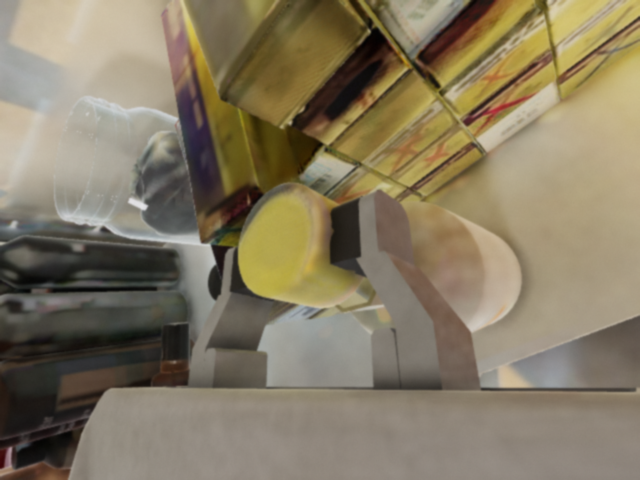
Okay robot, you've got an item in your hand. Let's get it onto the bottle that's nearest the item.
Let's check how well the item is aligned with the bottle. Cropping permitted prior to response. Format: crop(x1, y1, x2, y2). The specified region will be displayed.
crop(250, 160, 430, 340)
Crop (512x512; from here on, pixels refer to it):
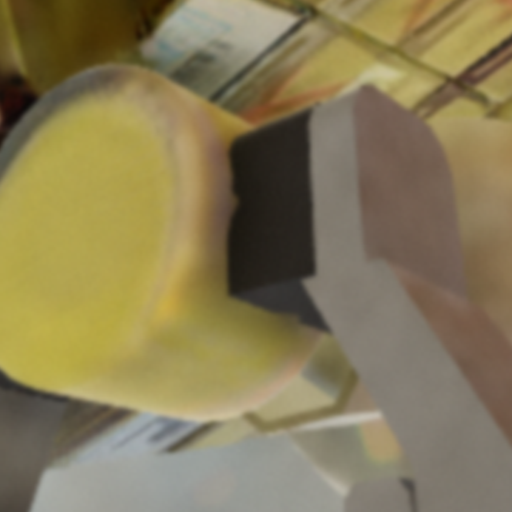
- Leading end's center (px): (223,277)
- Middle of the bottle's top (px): (277,316)
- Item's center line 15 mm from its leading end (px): (134,244)
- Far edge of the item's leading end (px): (123,272)
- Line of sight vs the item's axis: 42 degrees
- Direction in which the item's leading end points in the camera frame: [0.64, 0.27, 0.72]
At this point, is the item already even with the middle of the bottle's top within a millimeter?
No
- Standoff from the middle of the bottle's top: 7.2 mm
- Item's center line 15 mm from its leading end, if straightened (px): (137,268)
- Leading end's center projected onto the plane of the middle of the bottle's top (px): (259,280)
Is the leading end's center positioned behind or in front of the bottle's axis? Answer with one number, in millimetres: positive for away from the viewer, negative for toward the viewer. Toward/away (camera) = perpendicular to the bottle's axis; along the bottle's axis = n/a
3.0
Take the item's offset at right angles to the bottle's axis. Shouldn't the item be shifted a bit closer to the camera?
Yes
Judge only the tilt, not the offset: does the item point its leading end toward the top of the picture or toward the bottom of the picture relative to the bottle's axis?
Down
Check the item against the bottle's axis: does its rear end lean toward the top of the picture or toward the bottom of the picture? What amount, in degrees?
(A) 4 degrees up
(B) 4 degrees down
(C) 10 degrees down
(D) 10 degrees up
D
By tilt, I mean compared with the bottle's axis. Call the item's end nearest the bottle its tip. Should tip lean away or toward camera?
away
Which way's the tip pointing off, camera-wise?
Toward the camera.
